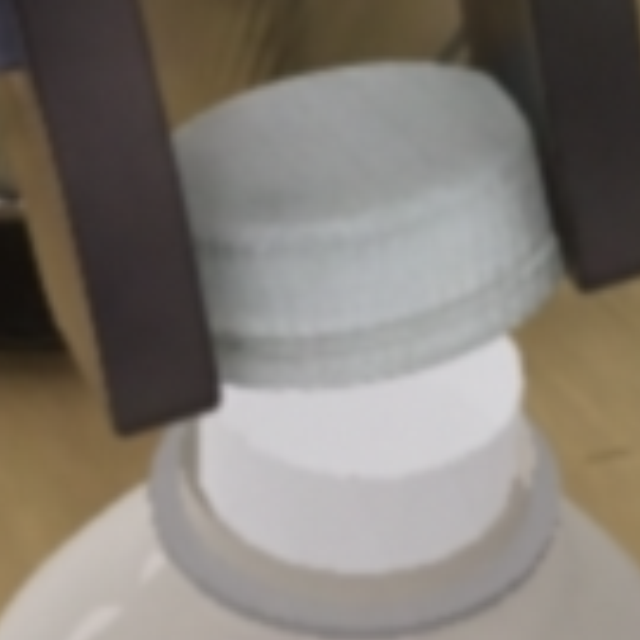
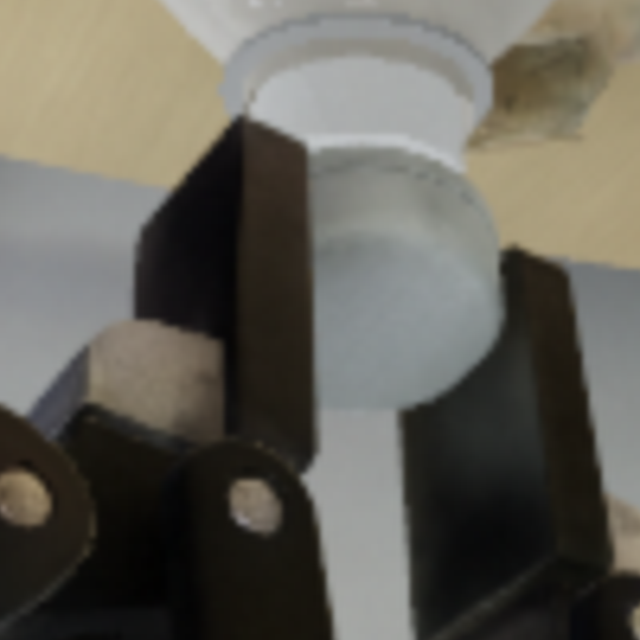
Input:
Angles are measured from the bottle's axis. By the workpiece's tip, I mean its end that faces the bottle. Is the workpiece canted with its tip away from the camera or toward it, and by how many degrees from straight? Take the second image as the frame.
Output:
Tip away from the camera, 19°

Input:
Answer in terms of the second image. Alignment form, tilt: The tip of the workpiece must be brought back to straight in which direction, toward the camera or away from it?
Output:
The tip must be brought back 19° toward the camera.

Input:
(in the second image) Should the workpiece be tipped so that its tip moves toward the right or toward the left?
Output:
Its tip should move toward the right.
